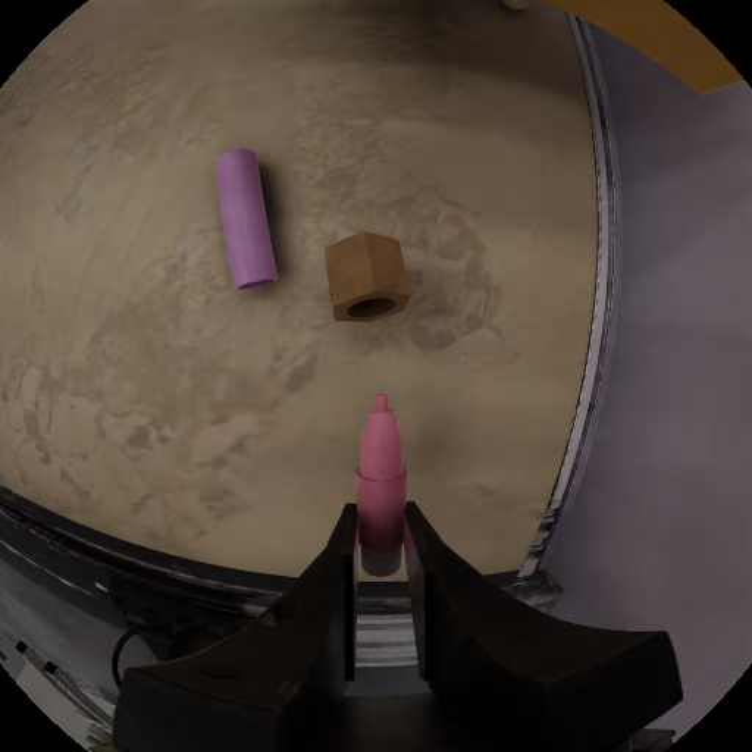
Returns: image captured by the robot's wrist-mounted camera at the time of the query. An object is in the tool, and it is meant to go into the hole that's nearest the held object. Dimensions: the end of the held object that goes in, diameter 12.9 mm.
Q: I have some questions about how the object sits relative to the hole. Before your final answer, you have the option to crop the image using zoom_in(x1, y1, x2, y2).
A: zoom_in(230, 280, 530, 580)
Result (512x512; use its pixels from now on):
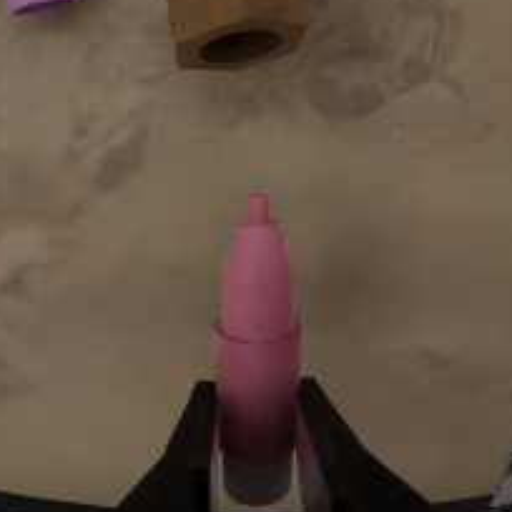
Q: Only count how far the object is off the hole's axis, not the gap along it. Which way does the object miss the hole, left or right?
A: left
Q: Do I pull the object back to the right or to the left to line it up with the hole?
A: right
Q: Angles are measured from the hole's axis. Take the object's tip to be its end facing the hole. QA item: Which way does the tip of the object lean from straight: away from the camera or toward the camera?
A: The tip leans 15° toward the camera.
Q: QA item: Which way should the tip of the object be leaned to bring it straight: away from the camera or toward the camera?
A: The tip should be leaned 15° away from the camera.
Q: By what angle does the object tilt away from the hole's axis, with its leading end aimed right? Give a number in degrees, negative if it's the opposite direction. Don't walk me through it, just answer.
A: 10
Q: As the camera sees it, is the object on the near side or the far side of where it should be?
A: the far side
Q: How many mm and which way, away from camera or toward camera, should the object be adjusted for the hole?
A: 12.3 mm toward the camera.
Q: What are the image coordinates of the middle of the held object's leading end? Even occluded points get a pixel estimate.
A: [257, 190]
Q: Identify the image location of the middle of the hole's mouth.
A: [240, 47]
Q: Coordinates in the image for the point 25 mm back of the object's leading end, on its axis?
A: [257, 301]
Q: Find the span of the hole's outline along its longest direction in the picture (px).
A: 85
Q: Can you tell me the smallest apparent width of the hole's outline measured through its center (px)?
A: 30
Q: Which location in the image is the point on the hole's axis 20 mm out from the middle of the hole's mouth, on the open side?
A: [258, 143]
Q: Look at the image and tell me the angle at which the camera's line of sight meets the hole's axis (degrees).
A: 70
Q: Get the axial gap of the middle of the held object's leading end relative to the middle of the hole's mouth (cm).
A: 2.78
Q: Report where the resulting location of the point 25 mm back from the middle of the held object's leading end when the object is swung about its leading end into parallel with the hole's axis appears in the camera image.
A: [279, 306]
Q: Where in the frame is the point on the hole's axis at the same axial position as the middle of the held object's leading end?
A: [266, 183]
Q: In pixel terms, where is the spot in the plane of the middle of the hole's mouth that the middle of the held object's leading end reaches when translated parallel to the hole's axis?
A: [235, 68]
